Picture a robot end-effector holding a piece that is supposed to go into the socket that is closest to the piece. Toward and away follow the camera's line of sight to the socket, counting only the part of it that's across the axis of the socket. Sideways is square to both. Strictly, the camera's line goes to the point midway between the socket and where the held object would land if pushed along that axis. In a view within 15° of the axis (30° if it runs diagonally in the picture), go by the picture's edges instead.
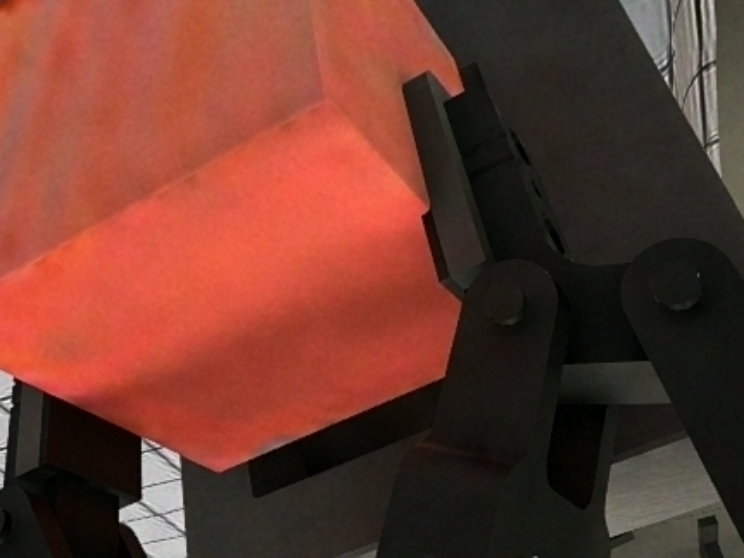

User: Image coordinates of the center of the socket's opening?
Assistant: (365,271)

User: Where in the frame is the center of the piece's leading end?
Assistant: (339,256)

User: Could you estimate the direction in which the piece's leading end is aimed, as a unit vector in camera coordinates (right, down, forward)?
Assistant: [0.54, 0.53, 0.65]

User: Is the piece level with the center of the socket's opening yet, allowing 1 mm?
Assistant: No

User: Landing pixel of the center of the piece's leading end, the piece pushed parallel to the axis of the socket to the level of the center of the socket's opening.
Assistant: (363,273)

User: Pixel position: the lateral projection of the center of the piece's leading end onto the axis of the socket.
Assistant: (341,254)

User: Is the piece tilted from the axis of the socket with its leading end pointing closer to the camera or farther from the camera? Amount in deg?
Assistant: 2° closer

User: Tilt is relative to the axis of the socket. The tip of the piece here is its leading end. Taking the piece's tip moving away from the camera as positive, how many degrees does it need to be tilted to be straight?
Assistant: 2°

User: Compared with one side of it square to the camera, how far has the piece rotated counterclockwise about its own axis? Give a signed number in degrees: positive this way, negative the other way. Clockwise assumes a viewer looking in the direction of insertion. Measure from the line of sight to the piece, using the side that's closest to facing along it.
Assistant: -30

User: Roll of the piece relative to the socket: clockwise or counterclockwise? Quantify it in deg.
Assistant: 1° counterclockwise

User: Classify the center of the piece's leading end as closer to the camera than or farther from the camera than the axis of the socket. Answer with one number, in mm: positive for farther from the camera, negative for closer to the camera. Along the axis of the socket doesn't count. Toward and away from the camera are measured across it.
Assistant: 0.1

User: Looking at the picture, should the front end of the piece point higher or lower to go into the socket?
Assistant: higher

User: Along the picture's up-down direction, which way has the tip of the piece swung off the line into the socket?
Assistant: Downward
